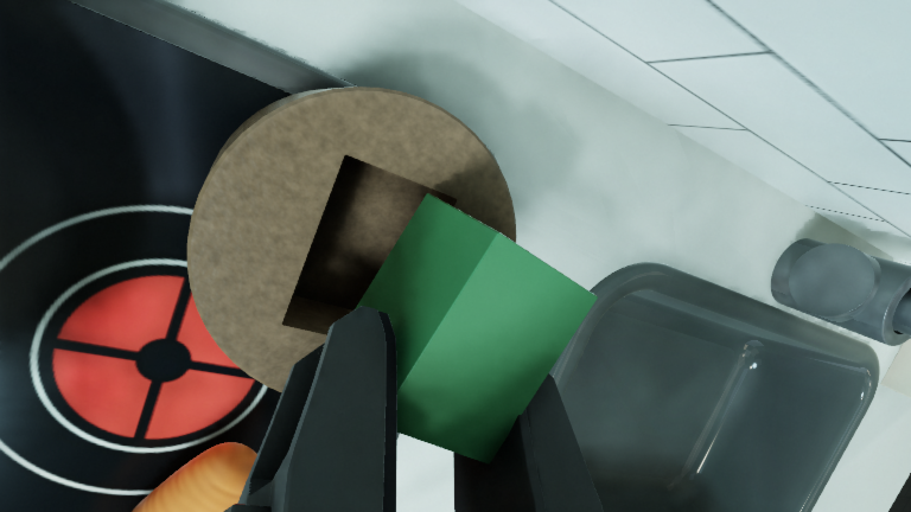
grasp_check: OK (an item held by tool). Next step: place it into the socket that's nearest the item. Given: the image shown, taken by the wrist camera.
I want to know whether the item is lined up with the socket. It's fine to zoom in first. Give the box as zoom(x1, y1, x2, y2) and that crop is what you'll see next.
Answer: zoom(190, 20, 620, 450)
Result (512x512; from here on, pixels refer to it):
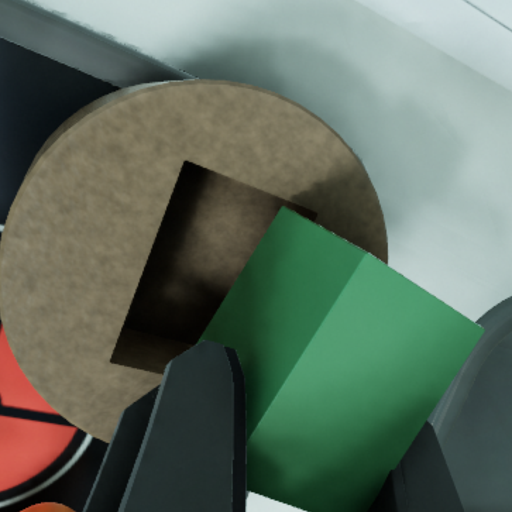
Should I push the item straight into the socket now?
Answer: Not yet. Roll the item 11° anticlockwise, as seen from its rear end. Shift the item 13 mm to the left and 8 mm toward the top of the picture. Then push it straight in.
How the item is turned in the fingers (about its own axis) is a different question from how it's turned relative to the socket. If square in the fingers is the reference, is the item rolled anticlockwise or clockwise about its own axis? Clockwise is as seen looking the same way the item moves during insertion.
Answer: clockwise
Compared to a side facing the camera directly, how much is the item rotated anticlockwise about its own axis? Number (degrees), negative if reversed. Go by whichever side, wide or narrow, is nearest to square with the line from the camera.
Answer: 17
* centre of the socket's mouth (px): x=216, y=285
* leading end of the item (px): x=282, y=317
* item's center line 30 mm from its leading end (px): x=343, y=382
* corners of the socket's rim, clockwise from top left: x=184, y=159, x=318, y=212, x=244, y=392, x=108, y=362
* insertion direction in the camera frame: [-0.37, -0.29, 0.88]
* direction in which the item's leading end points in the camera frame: [-0.37, -0.29, 0.88]
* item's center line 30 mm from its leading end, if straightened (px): x=343, y=381
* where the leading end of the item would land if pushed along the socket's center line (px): x=279, y=314
